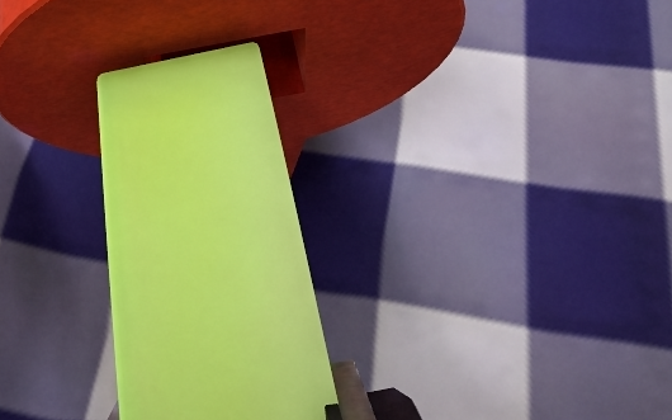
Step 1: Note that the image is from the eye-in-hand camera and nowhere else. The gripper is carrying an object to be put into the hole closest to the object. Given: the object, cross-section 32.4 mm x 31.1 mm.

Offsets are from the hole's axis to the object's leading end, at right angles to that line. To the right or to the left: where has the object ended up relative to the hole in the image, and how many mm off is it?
To the left, 9.2 mm

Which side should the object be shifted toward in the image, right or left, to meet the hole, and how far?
Right, 9.2 mm

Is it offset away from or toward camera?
Toward

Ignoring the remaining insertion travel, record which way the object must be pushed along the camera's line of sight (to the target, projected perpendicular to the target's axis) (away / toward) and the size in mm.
Away, 3.0 mm

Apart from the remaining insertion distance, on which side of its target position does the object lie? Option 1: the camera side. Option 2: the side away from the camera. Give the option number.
1

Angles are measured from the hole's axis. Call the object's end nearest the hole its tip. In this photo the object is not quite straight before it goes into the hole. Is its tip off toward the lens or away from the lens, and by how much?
Away from the lens, 5°

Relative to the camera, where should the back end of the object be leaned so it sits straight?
Away from the camera

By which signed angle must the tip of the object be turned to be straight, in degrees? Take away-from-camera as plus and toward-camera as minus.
-5°
